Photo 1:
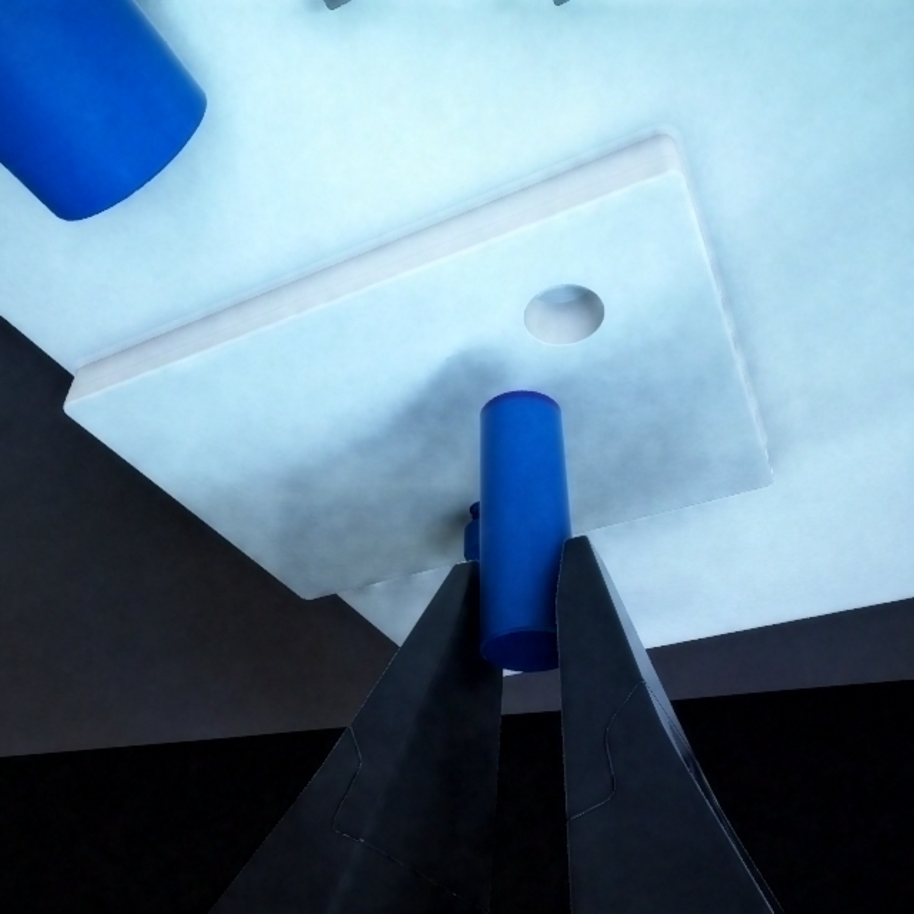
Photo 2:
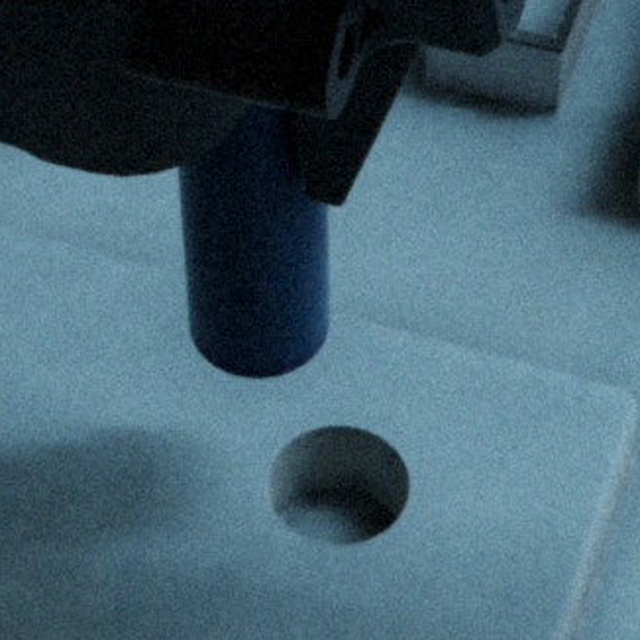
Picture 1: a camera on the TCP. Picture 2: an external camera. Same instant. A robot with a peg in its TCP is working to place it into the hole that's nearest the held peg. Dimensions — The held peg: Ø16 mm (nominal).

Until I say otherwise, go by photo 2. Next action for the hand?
Move the peg 9.1 mm right and 5.3 mm towards the camera. Then guide it straight in.
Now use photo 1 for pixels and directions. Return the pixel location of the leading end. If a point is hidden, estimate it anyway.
(520, 416)
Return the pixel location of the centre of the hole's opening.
(563, 316)
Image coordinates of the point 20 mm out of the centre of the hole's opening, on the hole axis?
(572, 386)
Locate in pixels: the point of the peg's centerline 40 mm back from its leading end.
(528, 600)
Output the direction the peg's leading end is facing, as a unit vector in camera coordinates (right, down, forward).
[0.01, -0.79, 0.62]
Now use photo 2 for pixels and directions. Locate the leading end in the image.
(259, 323)
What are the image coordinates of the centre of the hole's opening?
(337, 484)
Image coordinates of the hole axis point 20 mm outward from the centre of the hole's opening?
(339, 389)
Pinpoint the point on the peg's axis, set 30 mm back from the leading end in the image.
(252, 157)
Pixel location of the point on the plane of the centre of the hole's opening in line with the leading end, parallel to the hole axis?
(262, 448)
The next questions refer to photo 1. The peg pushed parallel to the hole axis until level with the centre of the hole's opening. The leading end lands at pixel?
(514, 325)
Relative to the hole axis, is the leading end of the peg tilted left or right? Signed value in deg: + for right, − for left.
0.8
